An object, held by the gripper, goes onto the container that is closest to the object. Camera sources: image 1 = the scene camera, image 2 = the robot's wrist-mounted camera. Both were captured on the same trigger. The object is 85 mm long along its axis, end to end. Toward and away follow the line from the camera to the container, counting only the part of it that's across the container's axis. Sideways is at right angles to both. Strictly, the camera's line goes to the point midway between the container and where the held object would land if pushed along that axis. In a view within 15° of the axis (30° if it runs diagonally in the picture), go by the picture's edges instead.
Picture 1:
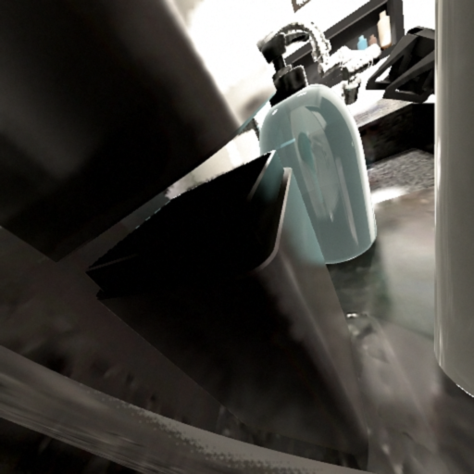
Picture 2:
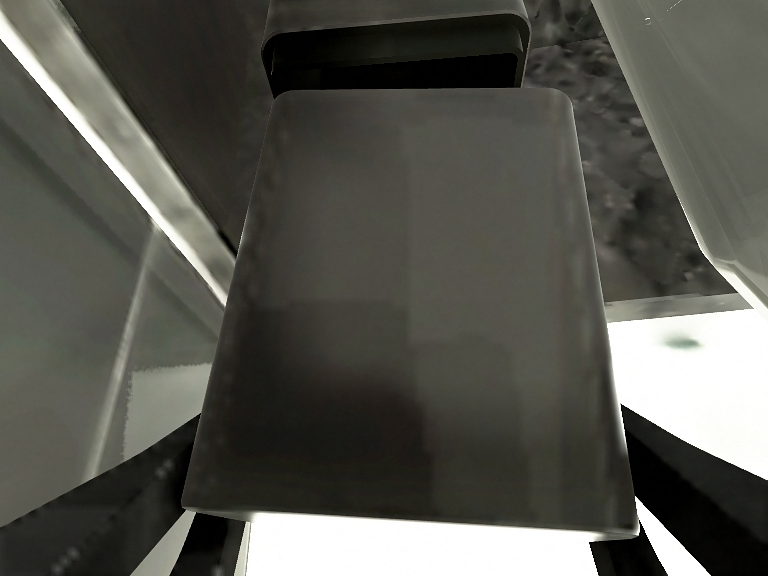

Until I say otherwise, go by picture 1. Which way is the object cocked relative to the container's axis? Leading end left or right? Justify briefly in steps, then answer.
Leading end at (176, 170)
30 mm back along its center line: (96, 71)
If it were straight, that would be at (108, 64)
The difference has a component of 14.3 px left
At about 3.88 px/mm, that's 14.3 / 3.88 = 3.7 mm
Its rear end leans asin(3.7 / 30) = 7° that way, so its leading end points right
So: right
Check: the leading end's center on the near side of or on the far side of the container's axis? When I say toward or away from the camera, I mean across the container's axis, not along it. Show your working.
Picture 1: leading end at (176, 170), container at (189, 203)
Picture 2: leading end at (418, 186), container at (401, 153)
Let g be the gap along the axis, d the offset away from picture 1's camera, and s the offset to the right in picture 1
s ≈ 2.3 mm
In picture 1 it looks 11.1 mm out along the axis: 0.98 g + 0.18 d = 11.1
In picture 2 it looks 9.1 mm out along the axis: 0.67 g - 0.59 d - 0.45 s = 9.1
Solving: g = 12.0 mm, d = -3.6 mm
So: near side
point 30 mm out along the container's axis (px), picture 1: (134, 119)
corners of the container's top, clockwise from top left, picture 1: (78, 274), (175, 196), (276, 148), (234, 228)
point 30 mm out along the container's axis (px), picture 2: (406, 235)
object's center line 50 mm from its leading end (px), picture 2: (412, 360)
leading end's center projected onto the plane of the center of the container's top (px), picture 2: (415, 155)
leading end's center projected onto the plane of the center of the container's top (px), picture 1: (196, 201)
